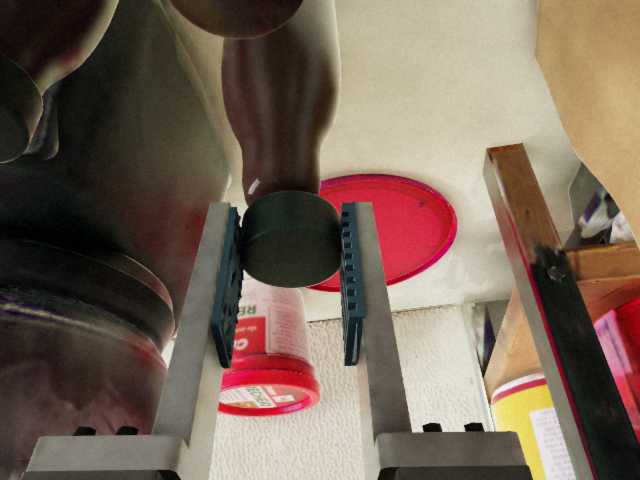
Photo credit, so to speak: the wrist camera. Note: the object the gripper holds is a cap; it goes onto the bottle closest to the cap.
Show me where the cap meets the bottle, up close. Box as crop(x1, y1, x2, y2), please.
crop(180, 130, 360, 310)
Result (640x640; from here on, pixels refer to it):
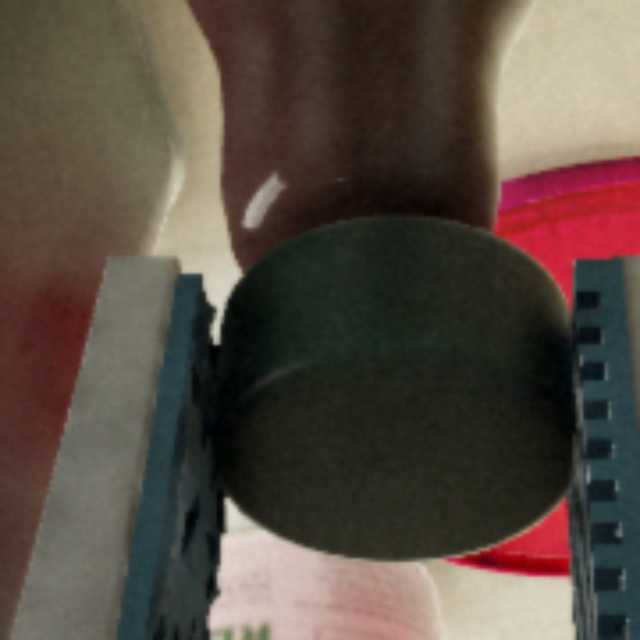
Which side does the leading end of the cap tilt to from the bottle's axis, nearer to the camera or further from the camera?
further
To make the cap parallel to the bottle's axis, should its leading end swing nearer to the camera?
yes
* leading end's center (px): (397, 333)
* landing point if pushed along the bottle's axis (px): (396, 240)
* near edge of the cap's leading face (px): (398, 210)
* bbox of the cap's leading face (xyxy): [220, 211, 572, 437]
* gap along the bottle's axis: 10.6 mm
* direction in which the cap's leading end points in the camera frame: [-0.04, -0.79, 0.61]
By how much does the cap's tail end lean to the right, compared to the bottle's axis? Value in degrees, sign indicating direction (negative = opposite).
-0.4
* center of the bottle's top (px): (362, 263)
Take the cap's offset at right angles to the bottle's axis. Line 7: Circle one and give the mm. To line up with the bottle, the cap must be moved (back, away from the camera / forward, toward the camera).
Back, away from the camera, 3.5 mm
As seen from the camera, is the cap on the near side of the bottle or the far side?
near
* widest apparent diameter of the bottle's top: 223 px
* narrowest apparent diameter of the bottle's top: 136 px
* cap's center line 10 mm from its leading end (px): (398, 422)
